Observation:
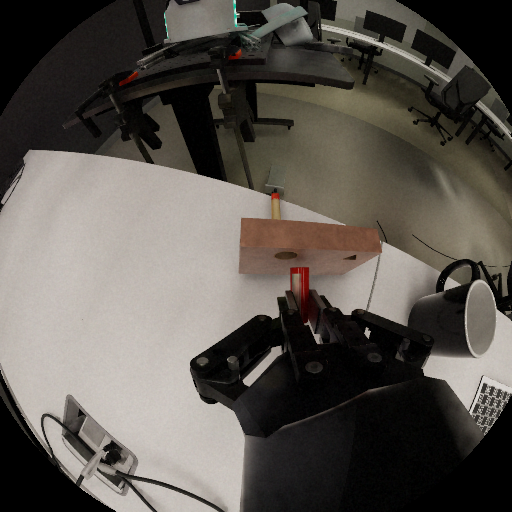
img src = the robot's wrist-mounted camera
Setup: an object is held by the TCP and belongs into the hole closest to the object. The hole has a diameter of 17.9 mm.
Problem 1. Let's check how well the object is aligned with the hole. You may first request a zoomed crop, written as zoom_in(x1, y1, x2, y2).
zoom_in(250, 240, 350, 340)
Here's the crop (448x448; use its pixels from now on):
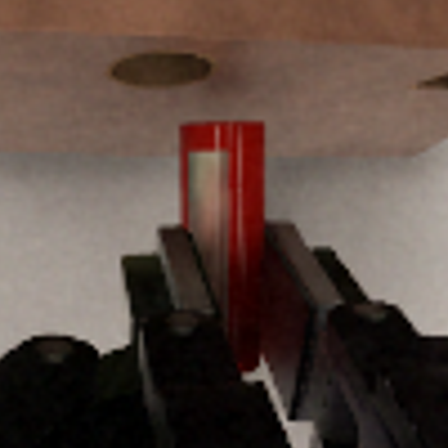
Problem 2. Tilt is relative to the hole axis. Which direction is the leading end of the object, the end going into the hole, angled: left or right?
right
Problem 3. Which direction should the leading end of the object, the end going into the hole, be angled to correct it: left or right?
left
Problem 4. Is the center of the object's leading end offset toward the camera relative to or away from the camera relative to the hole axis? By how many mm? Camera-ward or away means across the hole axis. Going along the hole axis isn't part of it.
Can't tell exactly from this view: probably between 5.0 mm away and 15.0 mm away. A closer look or another angle would help.
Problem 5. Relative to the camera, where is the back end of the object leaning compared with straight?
Away from the camera
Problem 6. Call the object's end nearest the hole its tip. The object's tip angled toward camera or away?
toward
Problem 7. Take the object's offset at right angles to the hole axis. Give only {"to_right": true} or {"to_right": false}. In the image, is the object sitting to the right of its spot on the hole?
{"to_right": true}
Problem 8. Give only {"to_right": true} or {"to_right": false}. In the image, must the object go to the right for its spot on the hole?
{"to_right": false}
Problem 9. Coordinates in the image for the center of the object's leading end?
(221,122)
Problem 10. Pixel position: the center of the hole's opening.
(162,70)
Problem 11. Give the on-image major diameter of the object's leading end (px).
86 px
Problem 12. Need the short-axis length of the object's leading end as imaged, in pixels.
1 px
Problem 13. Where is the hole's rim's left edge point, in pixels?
(111,73)
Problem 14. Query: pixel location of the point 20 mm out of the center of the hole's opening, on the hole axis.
(167,181)
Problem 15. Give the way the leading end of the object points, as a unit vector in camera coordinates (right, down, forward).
[-0.01, -1.00, 0.08]
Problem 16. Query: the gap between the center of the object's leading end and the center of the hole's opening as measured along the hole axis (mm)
7.1 mm
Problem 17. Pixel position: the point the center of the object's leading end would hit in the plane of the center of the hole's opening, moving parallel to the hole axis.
(219,86)
